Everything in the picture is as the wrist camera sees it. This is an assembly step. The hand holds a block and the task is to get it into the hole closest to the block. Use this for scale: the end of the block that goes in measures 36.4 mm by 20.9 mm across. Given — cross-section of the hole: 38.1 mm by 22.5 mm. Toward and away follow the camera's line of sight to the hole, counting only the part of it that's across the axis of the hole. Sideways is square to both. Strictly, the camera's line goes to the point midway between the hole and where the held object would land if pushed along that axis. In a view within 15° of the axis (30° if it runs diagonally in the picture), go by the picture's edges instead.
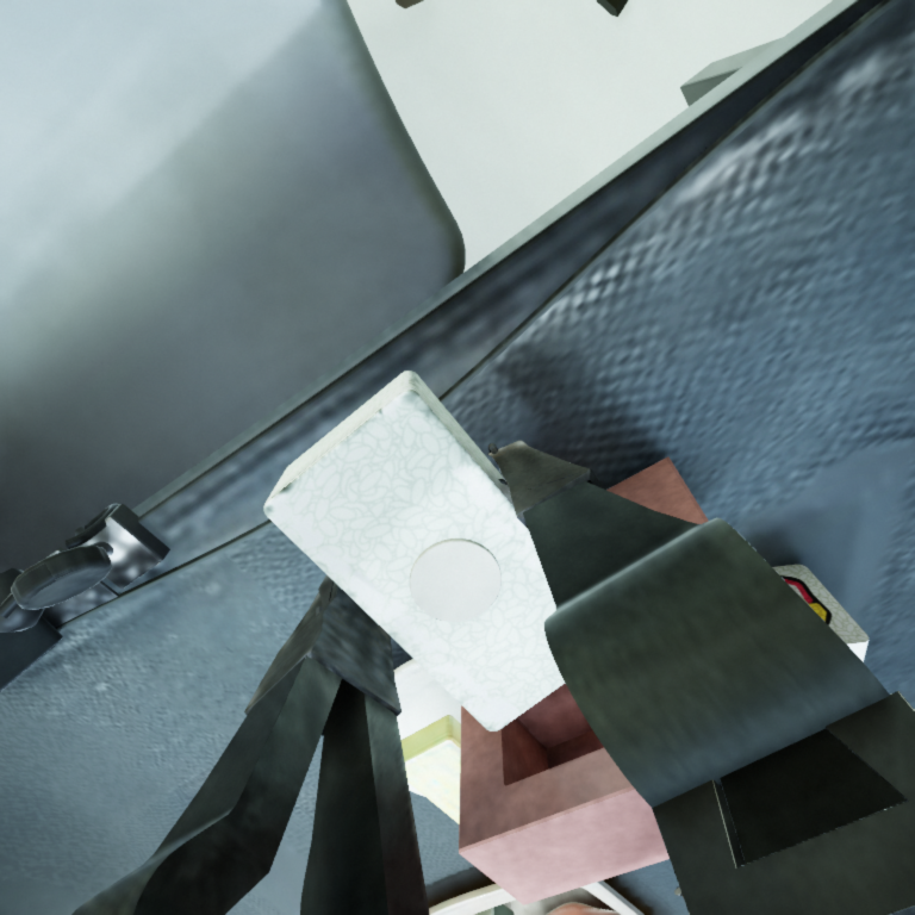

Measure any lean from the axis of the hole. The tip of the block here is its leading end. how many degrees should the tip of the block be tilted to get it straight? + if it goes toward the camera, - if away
-6°
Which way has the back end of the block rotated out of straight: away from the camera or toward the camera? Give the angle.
Away from the camera, 6°
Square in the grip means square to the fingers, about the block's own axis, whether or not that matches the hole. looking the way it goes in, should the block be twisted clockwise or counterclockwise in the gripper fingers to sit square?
clockwise
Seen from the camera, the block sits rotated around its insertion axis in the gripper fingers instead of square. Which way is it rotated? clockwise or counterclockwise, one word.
counterclockwise
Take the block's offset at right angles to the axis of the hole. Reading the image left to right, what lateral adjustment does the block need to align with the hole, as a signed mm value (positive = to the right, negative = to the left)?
-4.4 mm
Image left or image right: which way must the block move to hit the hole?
Image left
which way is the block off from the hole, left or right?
right
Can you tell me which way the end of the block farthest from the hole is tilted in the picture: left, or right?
Left
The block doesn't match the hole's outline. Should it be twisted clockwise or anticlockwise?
clockwise
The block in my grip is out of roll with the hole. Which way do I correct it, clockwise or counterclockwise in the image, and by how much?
Clockwise, by 11°.
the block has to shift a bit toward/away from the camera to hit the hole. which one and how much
toward, 3.2 mm
